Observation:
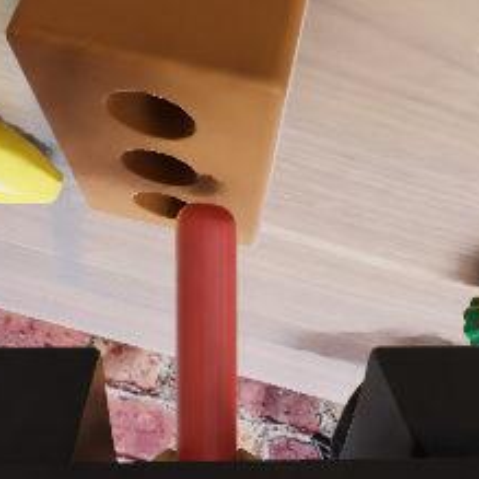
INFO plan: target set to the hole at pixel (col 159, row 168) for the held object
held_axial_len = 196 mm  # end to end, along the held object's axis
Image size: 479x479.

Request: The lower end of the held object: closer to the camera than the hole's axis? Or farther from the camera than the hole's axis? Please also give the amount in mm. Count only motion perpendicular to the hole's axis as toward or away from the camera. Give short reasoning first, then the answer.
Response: Leading end at (205, 204), hole at (159, 168)
Gap along the axis ≈ 5.2 mm
Pushed straight in, it lands at (210, 185)
Its miss has a component of 2.6 px farther from the camera
Scale that way ≈ 1.48 px/mm
Offset = 2.6 / 1.48 = 1.8 mm
Answer: 1.8 mm farther

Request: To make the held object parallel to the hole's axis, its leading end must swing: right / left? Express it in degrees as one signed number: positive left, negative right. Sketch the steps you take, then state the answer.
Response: Leading end at (205, 204)
50 mm back along its center line: (189, 423)
If it were straight, that would be at (150, 416)
The difference has a component of 40.8 px right
At about 4.57 px/mm, that's 40.8 / 4.57 = 8.9 mm
Its rear end leans asin(8.9 / 50) = 10° that way, so its leading end points left
Answer: -10

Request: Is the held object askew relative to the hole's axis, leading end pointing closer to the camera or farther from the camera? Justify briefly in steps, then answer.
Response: If it were straight, the held object would be seen about 70° from end-on
It's seen about 75° from end-on
Its rear end leans 75 - 70 = 5° farther from the camera, so its leading end points closer to the camera
Answer: closer

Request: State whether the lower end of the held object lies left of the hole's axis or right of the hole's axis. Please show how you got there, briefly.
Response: Leading end at (205, 204), hole at (159, 168)
Gap along the axis ≈ 5.2 mm
Pushed straight in, it lands at (210, 185)
Its miss has a component of 54.4 px right
Scale that way ≈ 4.02 px/mm
Offset = 54.4 / 4.02 = 13.5 mm
Answer: right

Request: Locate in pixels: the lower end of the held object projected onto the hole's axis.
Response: (153, 187)
